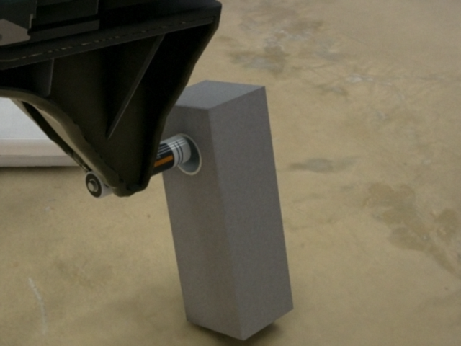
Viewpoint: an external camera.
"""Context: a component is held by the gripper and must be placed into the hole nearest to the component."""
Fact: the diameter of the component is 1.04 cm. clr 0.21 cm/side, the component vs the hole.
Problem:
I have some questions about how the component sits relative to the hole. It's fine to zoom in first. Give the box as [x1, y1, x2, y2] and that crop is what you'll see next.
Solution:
[140, 110, 240, 210]
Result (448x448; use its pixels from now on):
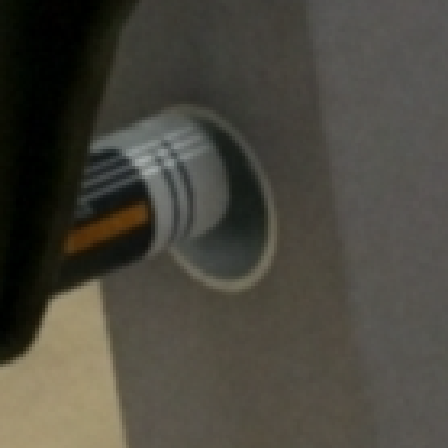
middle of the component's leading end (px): (189, 170)
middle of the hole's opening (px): (207, 198)
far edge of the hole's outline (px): (158, 219)
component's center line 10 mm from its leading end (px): (100, 208)
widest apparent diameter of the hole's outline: 174 px
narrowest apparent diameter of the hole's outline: 108 px
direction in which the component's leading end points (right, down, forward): [0.69, -0.32, 0.64]
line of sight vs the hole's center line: 51.4 deg
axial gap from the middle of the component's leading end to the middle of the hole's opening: 1.4 mm
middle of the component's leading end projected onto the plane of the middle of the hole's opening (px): (201, 165)
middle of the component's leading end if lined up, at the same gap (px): (195, 203)
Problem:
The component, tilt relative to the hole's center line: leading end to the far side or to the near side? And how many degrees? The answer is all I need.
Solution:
near side, 0.4 deg
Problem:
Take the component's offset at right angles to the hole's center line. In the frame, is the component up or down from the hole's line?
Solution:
It's up from the line in the frame.
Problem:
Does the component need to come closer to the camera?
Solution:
No.
